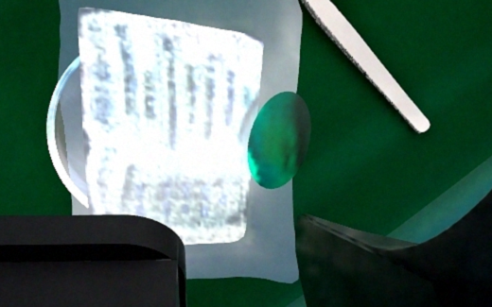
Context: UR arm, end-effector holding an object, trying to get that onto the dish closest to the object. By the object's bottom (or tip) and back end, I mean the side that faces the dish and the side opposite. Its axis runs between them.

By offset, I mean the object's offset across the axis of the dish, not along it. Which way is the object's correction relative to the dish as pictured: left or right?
Left
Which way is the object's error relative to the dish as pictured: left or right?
Right
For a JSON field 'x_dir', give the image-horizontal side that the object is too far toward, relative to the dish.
right
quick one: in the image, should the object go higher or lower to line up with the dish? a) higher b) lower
b
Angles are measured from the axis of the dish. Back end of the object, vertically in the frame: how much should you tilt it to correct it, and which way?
9°, up
